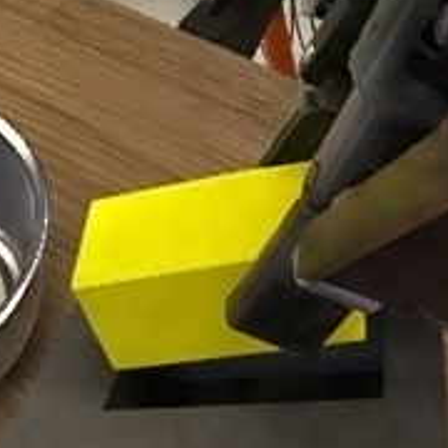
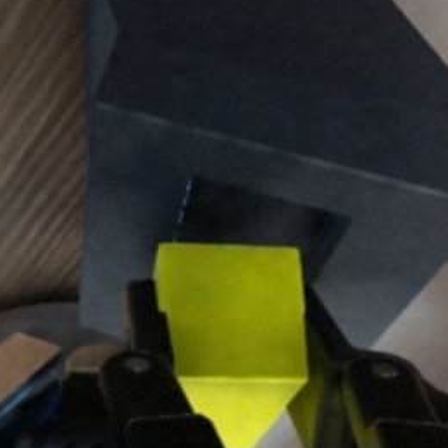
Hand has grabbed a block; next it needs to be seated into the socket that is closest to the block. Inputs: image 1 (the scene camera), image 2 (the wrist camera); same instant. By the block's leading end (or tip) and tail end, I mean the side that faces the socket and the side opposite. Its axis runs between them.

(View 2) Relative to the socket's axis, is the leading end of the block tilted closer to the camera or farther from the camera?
Closer
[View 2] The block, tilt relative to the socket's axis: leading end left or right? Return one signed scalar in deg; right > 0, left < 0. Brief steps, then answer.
Leading end at [207, 302]
20 mm back along its center line: [211, 382]
If it were straight, that would be at [190, 377]
The difference has a component of 21.7 px right
At about 4.41 px/mm, that's 21.7 / 4.41 = 4.9 mm
Its tail end leans asin(4.9 / 20) = 14° that way, so its leading end points left
Answer: -14
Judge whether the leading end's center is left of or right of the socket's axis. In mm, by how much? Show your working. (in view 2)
Leading end at [207, 302], socket at [239, 272]
Gap along the axis ≈ 9.9 mm
Pushed straight in, it lands at [215, 268]
Its miss has a component of 24.3 px left
Scale that way ≈ 4.11 px/mm
Offset = 24.3 / 4.11 = 5.9 mm
Answer: 5.9 mm left
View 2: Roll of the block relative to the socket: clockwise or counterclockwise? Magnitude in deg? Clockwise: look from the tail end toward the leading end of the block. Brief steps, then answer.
Across its leading end, its midline runs from [146, 301] to [267, 304]
Matched to the socket, that would run from [146, 300] to [267, 305]
So it's rolled about 1° counterclockwise
Answer: 1 deg counterclockwise
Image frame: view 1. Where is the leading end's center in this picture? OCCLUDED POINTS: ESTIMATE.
[241, 310]
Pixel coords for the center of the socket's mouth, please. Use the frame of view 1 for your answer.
[248, 359]
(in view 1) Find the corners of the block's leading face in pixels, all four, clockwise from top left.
[132, 284], [363, 249], [367, 342], [115, 372]
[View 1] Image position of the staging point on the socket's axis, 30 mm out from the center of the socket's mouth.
[224, 247]
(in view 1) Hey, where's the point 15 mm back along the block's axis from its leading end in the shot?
[224, 265]
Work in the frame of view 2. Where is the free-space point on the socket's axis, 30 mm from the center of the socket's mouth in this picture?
[215, 383]
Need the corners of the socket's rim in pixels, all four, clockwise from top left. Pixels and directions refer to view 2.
[191, 174], [354, 217], [275, 345], [155, 313]
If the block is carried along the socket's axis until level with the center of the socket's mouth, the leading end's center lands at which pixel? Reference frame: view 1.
[248, 345]
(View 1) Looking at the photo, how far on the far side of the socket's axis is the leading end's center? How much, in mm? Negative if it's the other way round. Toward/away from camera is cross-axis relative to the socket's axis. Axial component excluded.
5.9
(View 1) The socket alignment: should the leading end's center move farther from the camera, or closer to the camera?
Closer
